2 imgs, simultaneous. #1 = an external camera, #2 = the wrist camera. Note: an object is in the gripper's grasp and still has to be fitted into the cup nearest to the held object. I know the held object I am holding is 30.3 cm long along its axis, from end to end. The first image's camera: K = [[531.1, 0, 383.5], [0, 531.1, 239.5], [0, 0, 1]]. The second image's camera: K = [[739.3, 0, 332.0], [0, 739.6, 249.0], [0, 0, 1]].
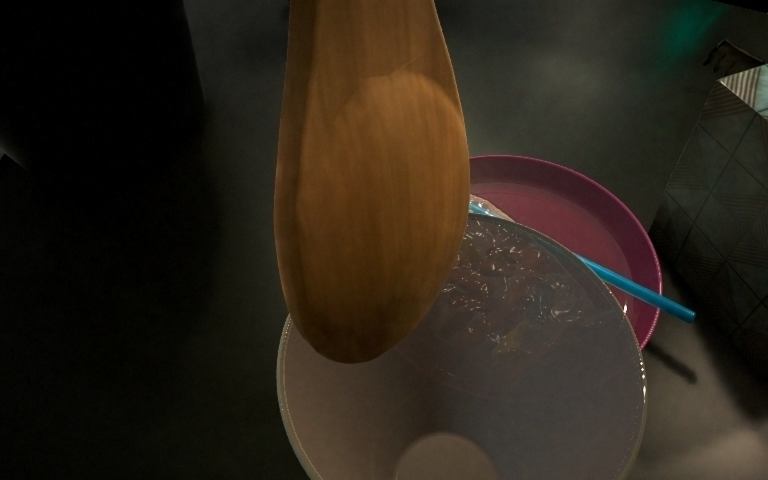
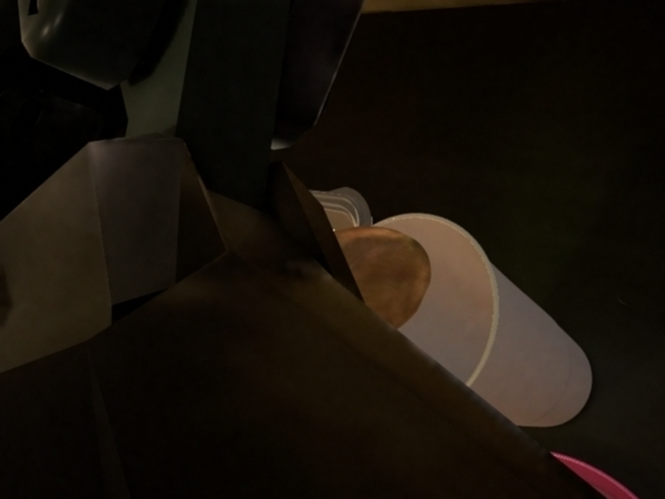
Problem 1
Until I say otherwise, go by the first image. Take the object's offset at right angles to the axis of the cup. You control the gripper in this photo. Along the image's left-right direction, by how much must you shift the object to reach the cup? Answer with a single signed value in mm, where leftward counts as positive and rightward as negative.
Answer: -17 mm
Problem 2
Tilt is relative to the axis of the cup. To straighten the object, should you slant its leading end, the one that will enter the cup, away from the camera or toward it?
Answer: away
